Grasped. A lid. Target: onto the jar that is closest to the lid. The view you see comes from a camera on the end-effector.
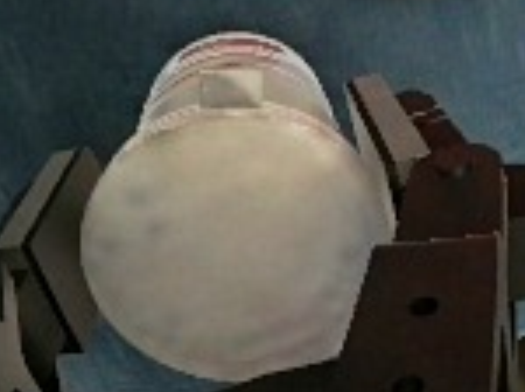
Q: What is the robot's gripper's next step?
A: Swing the lid's tail end 3° right and 4° to the far side, pivoting on its leading end. Shift the lid 0.9 mm to the far side. Then slide it straight on.
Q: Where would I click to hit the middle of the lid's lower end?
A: (238, 237)
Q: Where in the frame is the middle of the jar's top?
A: (239, 184)
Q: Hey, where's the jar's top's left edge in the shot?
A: (124, 185)
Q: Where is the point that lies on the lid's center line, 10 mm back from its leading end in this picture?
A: (236, 263)
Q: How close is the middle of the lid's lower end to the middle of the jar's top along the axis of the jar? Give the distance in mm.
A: 23.9 mm
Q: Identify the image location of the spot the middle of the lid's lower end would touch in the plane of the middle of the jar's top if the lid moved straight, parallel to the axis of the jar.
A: (236, 180)
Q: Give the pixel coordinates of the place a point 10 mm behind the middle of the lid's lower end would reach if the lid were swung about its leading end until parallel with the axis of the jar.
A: (239, 267)
